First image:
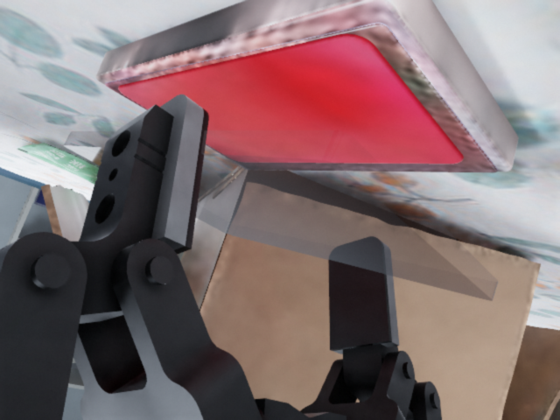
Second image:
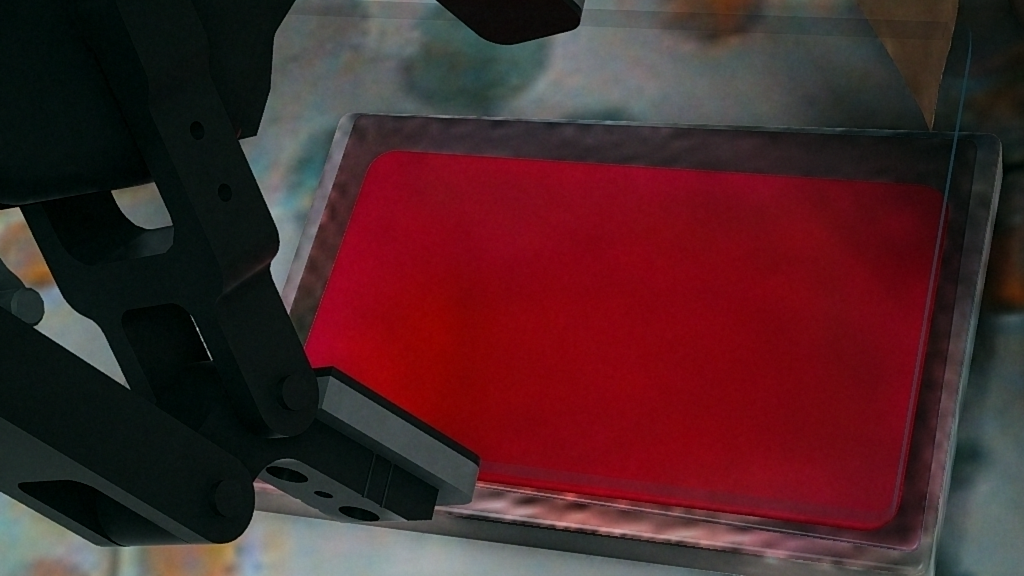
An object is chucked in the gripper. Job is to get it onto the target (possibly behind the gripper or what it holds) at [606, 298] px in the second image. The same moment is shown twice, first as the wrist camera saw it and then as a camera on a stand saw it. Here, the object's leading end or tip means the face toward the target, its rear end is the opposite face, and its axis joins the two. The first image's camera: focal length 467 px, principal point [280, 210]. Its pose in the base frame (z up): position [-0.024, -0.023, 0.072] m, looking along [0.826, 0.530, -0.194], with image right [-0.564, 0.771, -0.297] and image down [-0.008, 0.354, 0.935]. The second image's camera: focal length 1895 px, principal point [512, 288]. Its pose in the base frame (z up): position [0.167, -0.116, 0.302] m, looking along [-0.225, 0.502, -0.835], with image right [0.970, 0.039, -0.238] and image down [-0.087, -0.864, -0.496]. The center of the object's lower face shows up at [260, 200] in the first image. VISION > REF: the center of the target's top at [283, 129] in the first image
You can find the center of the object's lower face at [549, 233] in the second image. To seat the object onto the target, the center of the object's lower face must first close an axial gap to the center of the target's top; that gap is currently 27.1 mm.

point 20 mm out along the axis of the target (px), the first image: [266, 183]
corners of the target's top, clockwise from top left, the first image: [102, 86], [378, 22], [503, 180], [246, 171]
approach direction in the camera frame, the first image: [0.30, -0.94, 0.19]
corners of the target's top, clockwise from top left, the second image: [356, 97], [981, 138], [917, 549], [236, 456]
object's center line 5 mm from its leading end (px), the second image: [543, 219]
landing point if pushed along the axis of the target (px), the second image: [582, 313]
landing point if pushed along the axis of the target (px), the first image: [285, 124]
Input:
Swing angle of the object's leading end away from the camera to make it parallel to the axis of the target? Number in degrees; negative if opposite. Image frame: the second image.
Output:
-5
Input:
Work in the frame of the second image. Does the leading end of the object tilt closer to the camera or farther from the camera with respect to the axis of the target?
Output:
farther
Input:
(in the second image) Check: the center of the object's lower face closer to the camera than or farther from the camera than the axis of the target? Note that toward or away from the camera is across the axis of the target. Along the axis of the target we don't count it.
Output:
closer
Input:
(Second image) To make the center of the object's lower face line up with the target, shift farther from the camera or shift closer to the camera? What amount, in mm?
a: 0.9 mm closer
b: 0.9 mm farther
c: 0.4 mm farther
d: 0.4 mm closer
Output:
b
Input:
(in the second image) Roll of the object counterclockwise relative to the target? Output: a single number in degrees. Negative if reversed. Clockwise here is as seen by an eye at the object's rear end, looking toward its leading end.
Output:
1
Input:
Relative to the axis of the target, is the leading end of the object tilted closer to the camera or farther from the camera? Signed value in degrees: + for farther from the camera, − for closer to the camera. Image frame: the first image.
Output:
0
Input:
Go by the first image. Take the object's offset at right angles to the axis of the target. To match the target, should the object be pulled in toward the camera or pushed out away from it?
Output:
Pushed out
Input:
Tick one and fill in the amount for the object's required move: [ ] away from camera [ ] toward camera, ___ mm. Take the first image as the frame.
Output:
Away from camera, 4.9 mm
